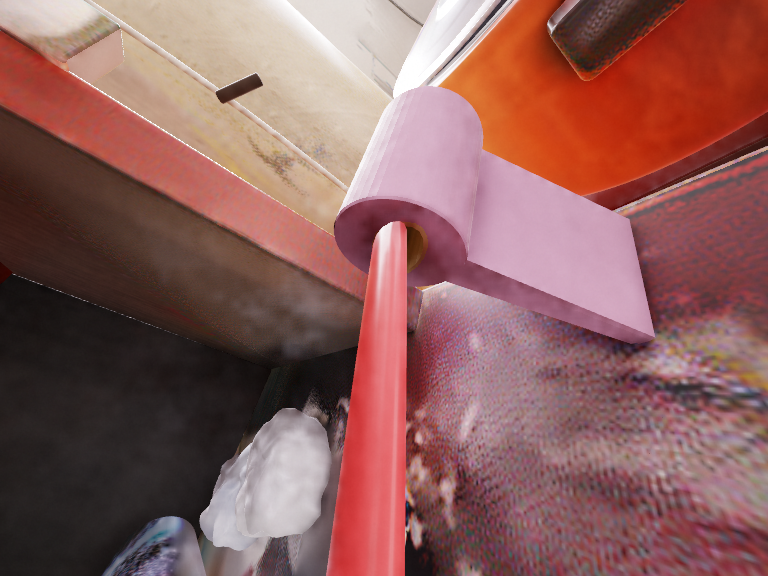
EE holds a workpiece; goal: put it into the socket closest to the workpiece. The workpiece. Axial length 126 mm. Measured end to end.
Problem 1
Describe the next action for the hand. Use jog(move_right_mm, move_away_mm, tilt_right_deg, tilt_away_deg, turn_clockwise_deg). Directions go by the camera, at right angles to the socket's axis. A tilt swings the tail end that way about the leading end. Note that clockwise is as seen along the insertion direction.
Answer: jog(2.5, 7.1, -9, 11, 0)

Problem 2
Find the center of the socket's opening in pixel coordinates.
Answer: [397, 250]

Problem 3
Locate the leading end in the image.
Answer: [388, 243]

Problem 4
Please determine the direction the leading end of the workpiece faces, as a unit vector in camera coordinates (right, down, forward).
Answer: [0.06, -0.77, 0.63]

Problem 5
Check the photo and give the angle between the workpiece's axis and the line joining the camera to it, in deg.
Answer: 42 degrees

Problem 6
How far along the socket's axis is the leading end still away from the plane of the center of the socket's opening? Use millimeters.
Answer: 4.0 mm

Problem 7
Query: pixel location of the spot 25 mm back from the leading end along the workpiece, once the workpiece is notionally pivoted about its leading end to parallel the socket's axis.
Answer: [356, 349]

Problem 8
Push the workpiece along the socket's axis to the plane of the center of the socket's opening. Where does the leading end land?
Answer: [392, 229]
